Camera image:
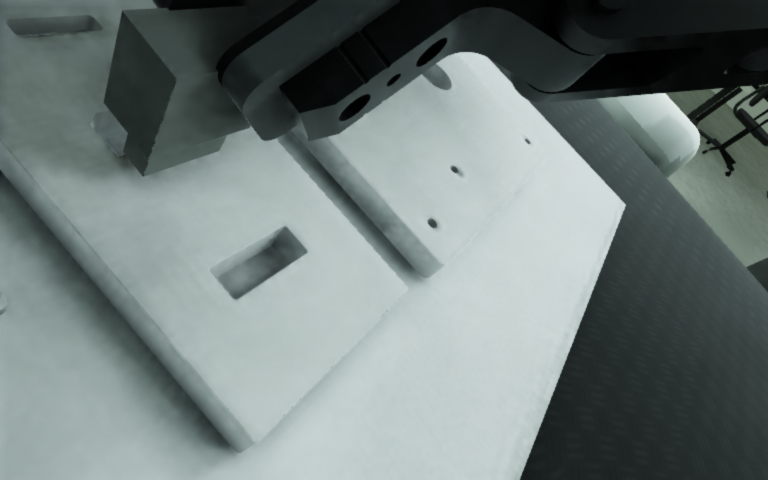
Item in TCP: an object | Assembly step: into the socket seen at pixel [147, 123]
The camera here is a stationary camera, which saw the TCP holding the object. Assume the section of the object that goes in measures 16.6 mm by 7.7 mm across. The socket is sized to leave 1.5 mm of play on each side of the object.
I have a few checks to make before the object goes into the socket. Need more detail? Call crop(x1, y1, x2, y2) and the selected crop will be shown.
crop(0, 0, 350, 350)
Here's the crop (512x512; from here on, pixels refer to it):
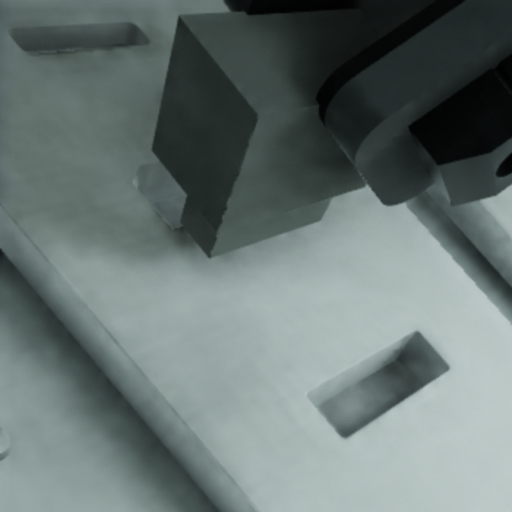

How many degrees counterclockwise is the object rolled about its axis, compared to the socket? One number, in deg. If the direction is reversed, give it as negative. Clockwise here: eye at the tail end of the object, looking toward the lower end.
0

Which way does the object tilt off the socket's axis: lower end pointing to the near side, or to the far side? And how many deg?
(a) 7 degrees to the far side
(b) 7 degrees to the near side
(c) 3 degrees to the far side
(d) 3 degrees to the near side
c

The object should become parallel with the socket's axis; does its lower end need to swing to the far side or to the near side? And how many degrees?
near side, 3 degrees

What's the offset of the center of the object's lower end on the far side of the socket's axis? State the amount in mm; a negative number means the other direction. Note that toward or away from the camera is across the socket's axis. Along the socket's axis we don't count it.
-11

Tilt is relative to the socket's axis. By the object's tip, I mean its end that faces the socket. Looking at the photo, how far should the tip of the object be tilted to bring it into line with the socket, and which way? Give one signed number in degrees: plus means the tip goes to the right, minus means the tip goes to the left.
2°

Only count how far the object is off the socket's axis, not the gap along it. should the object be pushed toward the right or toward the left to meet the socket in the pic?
toward the left

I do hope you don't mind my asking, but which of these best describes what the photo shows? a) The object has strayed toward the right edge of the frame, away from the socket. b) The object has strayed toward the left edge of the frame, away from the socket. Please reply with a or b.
a
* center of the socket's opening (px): (216, 181)
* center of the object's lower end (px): (250, 215)
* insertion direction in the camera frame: [-0.53, 0.52, 0.67]
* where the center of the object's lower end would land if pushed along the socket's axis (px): (239, 248)
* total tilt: 4 degrees
